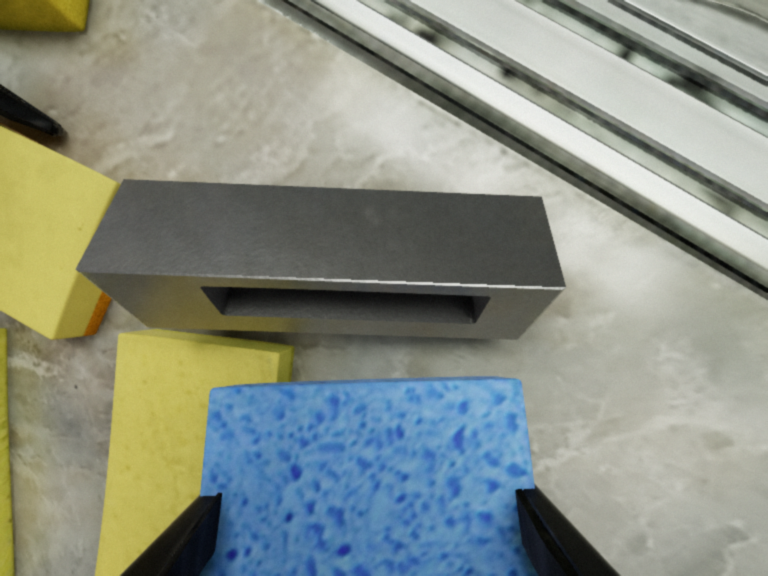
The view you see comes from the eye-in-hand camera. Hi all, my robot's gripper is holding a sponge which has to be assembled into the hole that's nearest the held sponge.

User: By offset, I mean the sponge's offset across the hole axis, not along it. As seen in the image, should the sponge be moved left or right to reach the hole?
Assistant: Left
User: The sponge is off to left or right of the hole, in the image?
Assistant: Right
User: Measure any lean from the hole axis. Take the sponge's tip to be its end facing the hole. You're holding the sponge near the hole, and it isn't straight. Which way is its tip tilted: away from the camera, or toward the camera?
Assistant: toward
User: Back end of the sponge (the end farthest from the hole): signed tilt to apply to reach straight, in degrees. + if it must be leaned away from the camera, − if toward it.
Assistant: -16°
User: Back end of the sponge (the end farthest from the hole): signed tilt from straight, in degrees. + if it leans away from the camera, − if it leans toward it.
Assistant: 16°
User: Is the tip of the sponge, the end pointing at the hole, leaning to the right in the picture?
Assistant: No
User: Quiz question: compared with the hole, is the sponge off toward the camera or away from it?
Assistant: Away from it
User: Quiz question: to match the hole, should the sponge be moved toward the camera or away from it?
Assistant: Toward it
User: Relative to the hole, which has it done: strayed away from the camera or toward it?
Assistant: away
